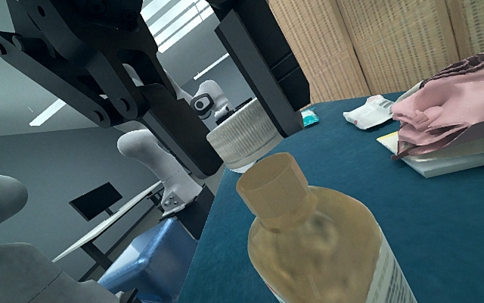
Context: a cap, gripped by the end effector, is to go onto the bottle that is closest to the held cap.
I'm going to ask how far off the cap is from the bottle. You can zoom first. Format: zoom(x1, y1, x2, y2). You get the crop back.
zoom(210, 110, 340, 240)
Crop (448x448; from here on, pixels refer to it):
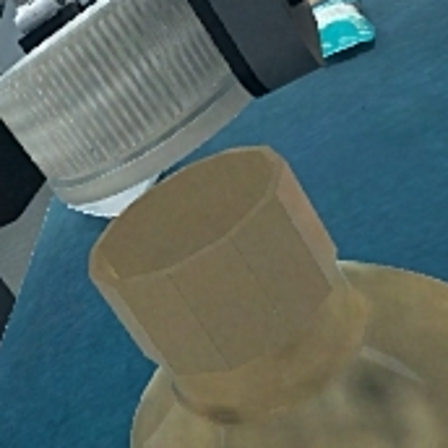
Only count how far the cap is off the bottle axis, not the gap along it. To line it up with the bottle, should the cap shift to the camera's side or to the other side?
the camera's side
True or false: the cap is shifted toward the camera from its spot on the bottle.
False
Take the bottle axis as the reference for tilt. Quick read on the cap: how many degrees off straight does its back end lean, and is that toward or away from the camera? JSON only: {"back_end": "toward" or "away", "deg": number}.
{"back_end": "toward", "deg": 3}
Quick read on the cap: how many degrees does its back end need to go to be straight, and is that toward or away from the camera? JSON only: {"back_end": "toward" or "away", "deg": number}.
{"back_end": "away", "deg": 3}
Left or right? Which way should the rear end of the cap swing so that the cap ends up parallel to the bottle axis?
right
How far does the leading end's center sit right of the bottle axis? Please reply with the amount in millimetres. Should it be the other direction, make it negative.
5
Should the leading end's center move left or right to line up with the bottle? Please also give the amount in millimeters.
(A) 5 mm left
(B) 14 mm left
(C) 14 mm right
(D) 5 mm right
A
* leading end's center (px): (161, 119)
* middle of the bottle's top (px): (180, 209)
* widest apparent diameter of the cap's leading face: 266 px
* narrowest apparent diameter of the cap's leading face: 73 px
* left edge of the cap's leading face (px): (58, 193)
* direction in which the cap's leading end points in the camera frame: [0.58, 0.77, 0.25]
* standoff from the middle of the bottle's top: 12 mm
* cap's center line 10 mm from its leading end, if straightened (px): (125, 61)
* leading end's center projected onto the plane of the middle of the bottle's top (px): (202, 184)
